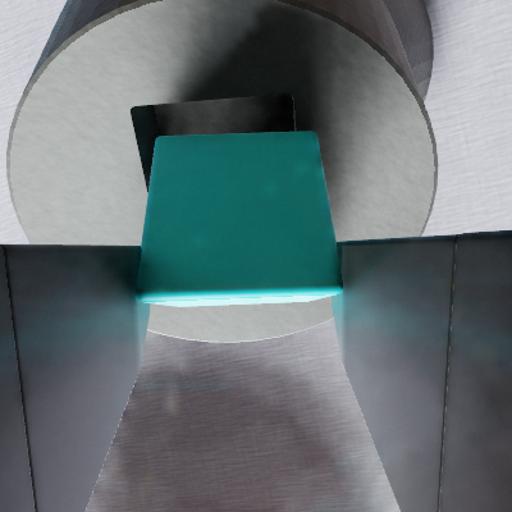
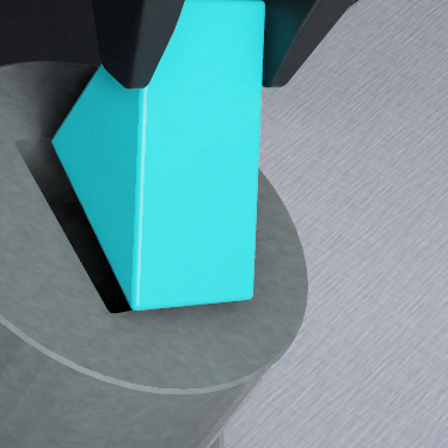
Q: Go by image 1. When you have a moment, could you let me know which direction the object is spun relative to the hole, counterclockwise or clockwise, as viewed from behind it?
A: Clockwise

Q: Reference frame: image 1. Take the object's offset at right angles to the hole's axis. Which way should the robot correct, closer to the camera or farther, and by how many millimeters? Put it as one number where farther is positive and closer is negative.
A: -3.7 mm

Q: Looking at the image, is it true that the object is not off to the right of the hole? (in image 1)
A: No

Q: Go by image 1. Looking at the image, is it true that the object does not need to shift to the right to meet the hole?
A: Yes

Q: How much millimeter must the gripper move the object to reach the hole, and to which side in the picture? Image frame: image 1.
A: 3.1 mm to the left
